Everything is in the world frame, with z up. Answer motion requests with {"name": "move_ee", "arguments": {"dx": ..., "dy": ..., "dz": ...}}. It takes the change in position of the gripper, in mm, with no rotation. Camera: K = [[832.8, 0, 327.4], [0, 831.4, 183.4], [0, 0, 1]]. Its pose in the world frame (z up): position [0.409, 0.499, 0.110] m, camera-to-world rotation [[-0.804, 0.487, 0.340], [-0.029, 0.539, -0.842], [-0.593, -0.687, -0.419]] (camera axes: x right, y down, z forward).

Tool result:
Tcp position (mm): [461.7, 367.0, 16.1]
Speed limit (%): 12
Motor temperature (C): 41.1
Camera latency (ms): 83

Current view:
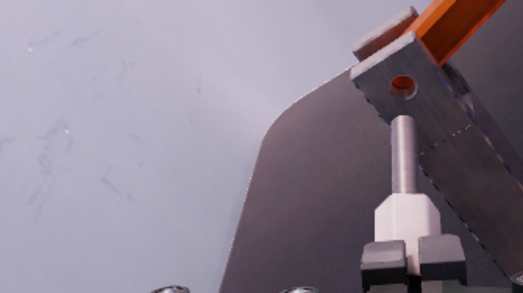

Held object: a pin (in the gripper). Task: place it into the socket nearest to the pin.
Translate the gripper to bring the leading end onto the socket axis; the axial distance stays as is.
{"name": "move_ee", "arguments": {"dx": 0.0, "dy": 0.0, "dz": -0.2}}
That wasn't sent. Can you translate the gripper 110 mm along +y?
{"name": "move_ee", "arguments": {"dx": 0.0, "dy": 110.0, "dz": 0.0}}
